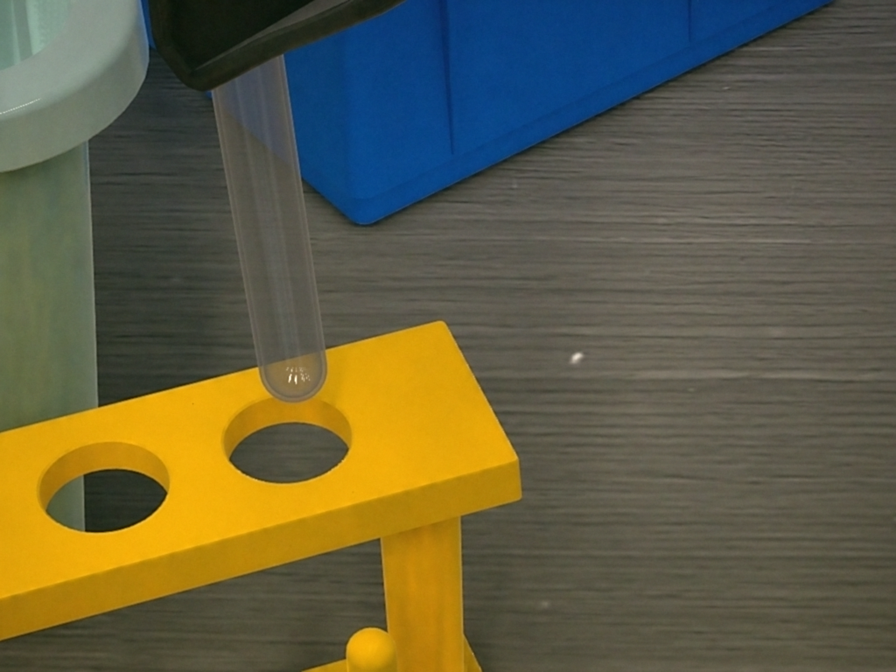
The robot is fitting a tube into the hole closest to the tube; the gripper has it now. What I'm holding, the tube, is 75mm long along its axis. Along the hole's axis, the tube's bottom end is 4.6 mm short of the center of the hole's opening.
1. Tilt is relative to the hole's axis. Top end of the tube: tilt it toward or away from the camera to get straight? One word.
toward
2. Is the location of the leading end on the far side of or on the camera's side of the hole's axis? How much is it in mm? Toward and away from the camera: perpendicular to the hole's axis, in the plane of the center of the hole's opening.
far side, 5.1 mm
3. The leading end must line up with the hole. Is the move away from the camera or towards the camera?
towards
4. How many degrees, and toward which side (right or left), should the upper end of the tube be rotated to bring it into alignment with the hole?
3.2° to the right
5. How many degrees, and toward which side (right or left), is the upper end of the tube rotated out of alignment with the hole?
3.2° to the left
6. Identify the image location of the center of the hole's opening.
(287,437)
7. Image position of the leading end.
(297,395)
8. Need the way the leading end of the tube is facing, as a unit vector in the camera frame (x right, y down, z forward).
[0.09, 0.78, 0.62]
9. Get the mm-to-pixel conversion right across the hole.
6.0
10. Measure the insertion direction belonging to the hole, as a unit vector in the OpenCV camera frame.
[0.03, 0.75, 0.66]
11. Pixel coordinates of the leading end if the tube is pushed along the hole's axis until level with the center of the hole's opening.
(299,415)
